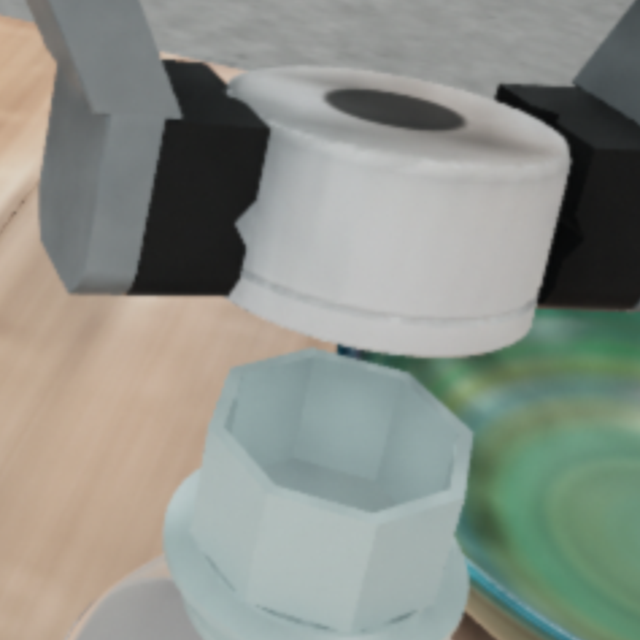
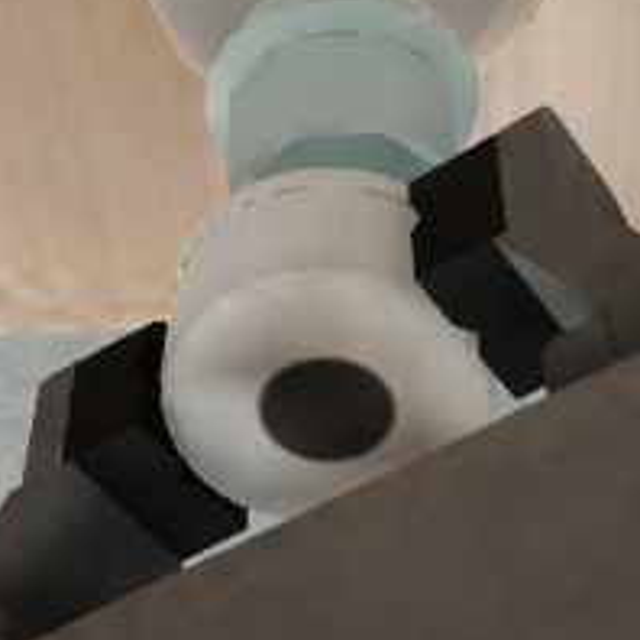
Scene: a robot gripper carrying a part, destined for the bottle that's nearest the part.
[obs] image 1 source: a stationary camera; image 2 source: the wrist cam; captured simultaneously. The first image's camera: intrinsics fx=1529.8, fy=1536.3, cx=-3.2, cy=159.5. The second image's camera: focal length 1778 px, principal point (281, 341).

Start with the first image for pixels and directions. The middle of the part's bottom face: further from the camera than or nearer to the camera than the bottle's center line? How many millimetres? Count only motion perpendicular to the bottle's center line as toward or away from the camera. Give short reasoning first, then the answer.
The first image: leading end at (357, 285), bottle at (342, 429)
The second image: leading end at (330, 297), bottle at (345, 208)
Let g be the gap along the axis, d the offset away from the first image's camera, and s the offset to the right in the first image
s ≈ -1.5 mm
In the first image it looks 13.4 mm out along the axis: 0.8 g + 0.6 d = 13.4
In the second image it looks 8.8 mm out along the axis: 0.73 g - 0.69 d - 0.05 s = 8.8
Solving: g = 14.6 mm, d = 2.8 mm
Answer: 2.8 mm further
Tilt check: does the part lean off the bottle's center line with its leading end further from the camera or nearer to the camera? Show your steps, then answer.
If it were straight, the part would be seen about 58° from end-on
It's seen about 70° from end-on
Its tail end leans 70 - 58 = 12° further from the camera, so its leading end points nearer to the camera
Answer: nearer
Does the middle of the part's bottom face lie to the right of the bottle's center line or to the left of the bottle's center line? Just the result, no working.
left
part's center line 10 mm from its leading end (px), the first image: (378, 185)
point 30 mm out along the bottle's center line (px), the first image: (403, 162)
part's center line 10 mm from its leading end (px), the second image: (328, 360)
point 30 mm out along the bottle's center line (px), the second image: (351, 435)
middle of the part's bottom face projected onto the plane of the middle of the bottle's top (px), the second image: (329, 191)
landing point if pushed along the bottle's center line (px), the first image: (330, 408)
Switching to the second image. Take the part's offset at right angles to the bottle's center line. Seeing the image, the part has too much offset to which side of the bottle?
The left
